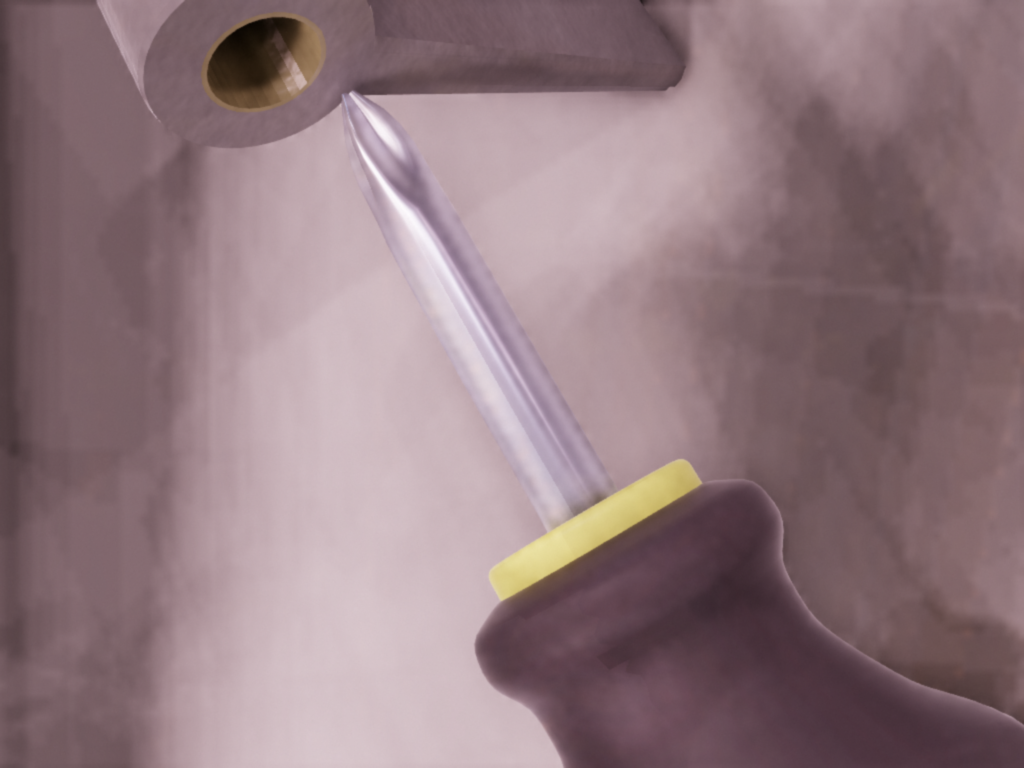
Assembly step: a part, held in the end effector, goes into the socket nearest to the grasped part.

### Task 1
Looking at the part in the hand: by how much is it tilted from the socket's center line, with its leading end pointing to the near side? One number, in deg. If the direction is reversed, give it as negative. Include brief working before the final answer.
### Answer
If it were straight, the part would be seen about 54° from end-on
It's seen about 57° from end-on
Its back end leans 57 - 54 = 3° to the far side, so its leading end points to the near side
Answer: +3

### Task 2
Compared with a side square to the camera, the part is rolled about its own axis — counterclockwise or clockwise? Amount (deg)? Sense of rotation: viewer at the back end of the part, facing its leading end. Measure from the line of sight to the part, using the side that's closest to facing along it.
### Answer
21° clockwise

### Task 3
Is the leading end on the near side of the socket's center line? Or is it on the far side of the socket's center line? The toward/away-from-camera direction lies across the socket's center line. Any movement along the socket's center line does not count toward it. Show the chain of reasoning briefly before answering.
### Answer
Leading end at [348, 96], socket at [266, 65]
Gap along the axis ≈ 0.8 mm
Pushed straight in, it lands at [344, 89]
Its miss has a component of 57.9 px to the far side
Scale that way ≈ 8.66 px/mm
Offset = 57.9 / 8.66 = 6.7 mm
Answer: far side

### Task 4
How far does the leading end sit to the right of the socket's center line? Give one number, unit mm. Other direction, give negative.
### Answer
+4.4

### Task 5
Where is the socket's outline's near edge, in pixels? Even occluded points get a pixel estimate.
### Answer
[241, 26]

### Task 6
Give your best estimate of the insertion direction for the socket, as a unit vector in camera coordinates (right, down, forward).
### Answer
[-0.48, -0.84, 0.25]

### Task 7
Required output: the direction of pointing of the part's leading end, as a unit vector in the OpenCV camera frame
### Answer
[-0.48, -0.85, 0.19]

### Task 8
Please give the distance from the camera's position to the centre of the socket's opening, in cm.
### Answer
6.9 cm

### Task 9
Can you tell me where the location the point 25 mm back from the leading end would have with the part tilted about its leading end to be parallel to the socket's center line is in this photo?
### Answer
[491, 349]

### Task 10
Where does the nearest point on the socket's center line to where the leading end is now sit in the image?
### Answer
[270, 73]
